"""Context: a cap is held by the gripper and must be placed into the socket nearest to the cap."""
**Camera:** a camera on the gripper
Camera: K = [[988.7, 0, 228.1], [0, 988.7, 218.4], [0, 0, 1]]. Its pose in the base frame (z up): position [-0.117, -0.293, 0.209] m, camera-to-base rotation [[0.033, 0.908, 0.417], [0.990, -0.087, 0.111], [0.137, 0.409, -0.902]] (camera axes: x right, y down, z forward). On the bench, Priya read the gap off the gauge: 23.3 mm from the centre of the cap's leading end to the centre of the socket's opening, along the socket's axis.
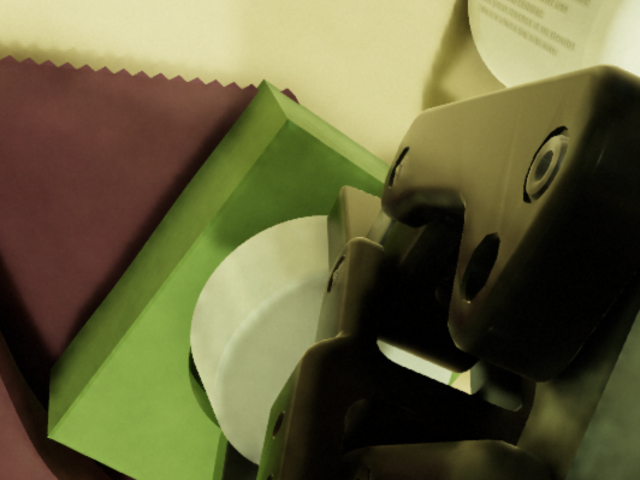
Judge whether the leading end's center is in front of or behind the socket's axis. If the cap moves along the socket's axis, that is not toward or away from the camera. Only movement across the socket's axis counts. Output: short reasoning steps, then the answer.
Leading end at (305, 320), socket at (297, 358)
Gap along the axis ≈ 23.3 mm
Pushed straight in, it lands at (282, 264)
Its miss has a component of 93.1 px toward the viewer
Scale that way ≈ 4.0 px/mm
Offset = 93.1 / 4.0 = 23.3 mm
Answer: in front

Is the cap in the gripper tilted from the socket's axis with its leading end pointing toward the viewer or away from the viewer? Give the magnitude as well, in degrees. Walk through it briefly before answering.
Leading end at (305, 320)
10 mm back along its center line: (323, 350)
If it were straight, that would be at (317, 348)
The difference has a component of 4.0 px away from the viewer
At about 4.68 px/mm, that's 4.0 / 4.68 = 0.9 mm
Its tail end leans asin(0.9 / 10) = 5° that way, so its leading end points toward the viewer
Answer: 5° toward

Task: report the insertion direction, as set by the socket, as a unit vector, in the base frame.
[0.00, 0.00, -1.00]

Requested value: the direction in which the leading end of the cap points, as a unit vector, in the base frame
[-0.05, -0.11, -0.99]

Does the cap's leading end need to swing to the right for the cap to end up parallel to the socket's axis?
yes

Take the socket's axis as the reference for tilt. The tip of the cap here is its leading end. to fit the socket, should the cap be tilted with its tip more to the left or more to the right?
right

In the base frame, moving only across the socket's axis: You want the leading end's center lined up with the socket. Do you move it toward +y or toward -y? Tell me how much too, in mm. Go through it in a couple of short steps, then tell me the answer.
Move to the right ≈ -4.2 mm, along [-0.31, 0.95, 0.00]
Move away from the viewer ≈ 23.3 mm, along [0.95, 0.31, 0.00]
y: -4.2 × 0.95 + 23.3 × 0.31 = 3.2 mm
Answer: 3.2 mm +y
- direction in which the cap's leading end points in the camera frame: [-0.25, -0.44, 0.86]
